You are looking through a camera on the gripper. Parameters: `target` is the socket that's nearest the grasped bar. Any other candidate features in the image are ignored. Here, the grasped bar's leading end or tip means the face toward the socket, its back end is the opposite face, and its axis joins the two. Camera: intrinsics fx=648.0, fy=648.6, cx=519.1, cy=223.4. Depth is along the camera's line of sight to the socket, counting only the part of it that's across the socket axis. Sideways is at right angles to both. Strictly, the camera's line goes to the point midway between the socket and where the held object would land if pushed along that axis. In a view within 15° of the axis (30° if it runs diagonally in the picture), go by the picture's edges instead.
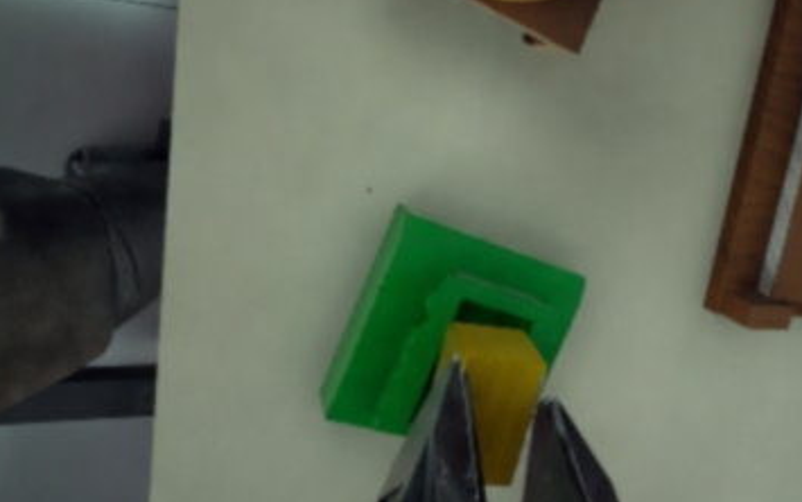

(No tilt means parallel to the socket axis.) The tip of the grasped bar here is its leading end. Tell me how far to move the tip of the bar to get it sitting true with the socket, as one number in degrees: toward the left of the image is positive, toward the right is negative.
6°
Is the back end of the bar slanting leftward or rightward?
It slants leftward.
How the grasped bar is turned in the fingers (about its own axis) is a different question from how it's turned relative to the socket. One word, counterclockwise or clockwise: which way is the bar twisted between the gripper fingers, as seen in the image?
counterclockwise
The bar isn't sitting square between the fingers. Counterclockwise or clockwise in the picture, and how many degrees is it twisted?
Counterclockwise, 8°
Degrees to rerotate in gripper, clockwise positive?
+8°
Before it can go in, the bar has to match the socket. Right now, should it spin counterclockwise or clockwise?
clockwise
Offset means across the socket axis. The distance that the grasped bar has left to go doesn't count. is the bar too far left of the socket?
yes
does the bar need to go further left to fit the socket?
no
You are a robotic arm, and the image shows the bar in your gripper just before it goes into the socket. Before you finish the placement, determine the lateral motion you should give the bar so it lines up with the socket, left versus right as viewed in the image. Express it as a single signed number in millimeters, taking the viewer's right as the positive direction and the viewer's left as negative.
+1.8 mm
